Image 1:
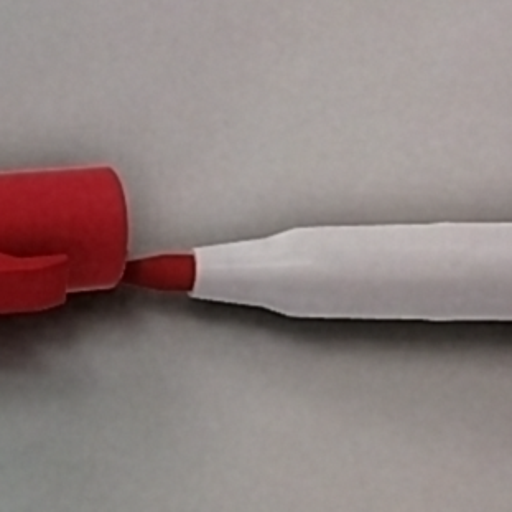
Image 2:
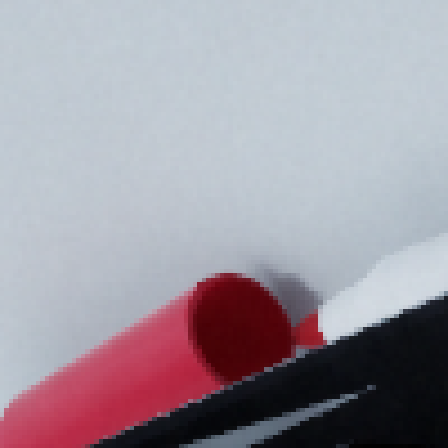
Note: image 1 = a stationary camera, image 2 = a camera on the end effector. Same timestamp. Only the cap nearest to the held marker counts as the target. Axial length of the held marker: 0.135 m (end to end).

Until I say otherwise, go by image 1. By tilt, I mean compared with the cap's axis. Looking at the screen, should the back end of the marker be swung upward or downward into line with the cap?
upward

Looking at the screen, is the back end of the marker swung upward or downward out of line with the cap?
downward

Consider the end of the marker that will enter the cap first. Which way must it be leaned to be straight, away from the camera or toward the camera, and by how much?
Toward the camera, 6°

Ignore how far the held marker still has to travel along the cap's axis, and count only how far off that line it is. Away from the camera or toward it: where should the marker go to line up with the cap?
Toward it

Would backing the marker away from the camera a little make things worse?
Yes

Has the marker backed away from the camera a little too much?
Yes

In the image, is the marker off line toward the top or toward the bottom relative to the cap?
Toward the bottom

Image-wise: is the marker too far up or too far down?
Too far down

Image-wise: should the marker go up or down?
Up
